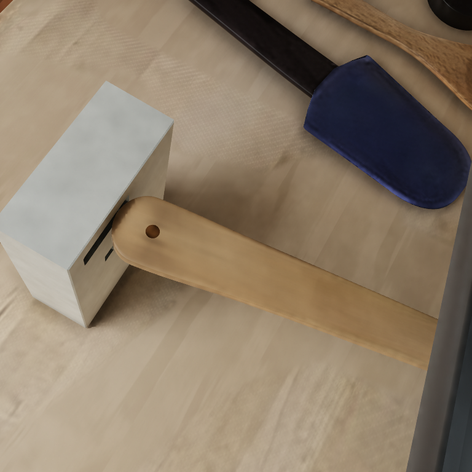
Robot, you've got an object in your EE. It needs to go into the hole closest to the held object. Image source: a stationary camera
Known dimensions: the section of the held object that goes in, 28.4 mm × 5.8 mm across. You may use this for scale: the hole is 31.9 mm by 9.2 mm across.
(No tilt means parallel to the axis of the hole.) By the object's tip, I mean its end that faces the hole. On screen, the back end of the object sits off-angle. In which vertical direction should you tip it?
Down

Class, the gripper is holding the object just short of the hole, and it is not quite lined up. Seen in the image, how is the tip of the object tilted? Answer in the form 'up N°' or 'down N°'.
down 8.6°

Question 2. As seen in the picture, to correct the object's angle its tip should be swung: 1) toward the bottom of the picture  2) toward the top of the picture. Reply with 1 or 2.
2

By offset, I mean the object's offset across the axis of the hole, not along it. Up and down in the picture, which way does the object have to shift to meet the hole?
Down

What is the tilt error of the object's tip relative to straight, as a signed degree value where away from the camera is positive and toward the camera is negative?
-5.1°

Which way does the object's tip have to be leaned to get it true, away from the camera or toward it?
Away

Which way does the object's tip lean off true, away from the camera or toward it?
Toward
